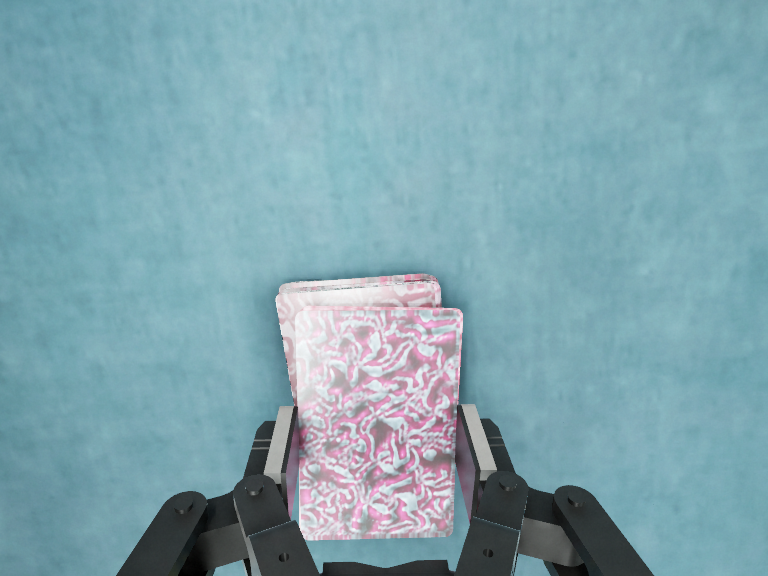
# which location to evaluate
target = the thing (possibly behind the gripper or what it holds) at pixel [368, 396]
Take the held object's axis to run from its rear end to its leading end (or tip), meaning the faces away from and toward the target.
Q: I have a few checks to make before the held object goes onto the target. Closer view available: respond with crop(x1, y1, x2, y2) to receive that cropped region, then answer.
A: crop(230, 170, 620, 560)
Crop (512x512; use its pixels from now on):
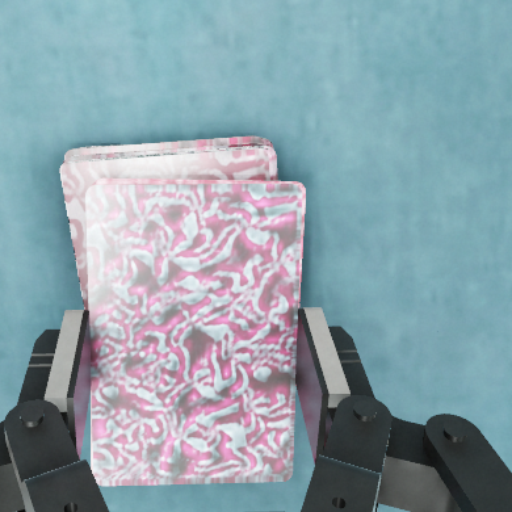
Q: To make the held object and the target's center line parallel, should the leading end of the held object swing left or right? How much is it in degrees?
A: 3° right
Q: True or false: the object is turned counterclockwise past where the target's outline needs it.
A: False
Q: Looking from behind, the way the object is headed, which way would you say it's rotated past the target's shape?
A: Clockwise.
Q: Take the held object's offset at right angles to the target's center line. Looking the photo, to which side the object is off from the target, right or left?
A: Right
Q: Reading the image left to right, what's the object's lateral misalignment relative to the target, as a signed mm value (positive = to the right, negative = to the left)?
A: +4.8 mm
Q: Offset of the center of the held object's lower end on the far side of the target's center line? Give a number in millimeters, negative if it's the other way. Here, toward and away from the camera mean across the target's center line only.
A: +3.9
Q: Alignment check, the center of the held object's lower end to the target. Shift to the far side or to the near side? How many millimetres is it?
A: 3.9 mm to the near side
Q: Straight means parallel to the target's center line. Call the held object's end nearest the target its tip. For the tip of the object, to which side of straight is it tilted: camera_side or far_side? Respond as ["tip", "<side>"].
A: ["tip", "far_side"]
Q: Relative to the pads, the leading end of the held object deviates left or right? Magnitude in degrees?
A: Unclear from this view: somewhere between 4° left and 26° right. I'd look again from closer, or from another side.
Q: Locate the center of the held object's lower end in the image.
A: (194, 334)
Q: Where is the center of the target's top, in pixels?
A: (181, 297)
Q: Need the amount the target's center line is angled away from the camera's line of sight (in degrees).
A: 32
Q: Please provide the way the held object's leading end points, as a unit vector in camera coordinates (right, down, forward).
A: [-0.04, -0.19, 0.98]
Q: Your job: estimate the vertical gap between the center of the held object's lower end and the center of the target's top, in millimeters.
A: 12.1
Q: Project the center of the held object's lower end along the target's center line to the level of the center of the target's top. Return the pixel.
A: (196, 310)
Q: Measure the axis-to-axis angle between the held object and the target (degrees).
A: 10
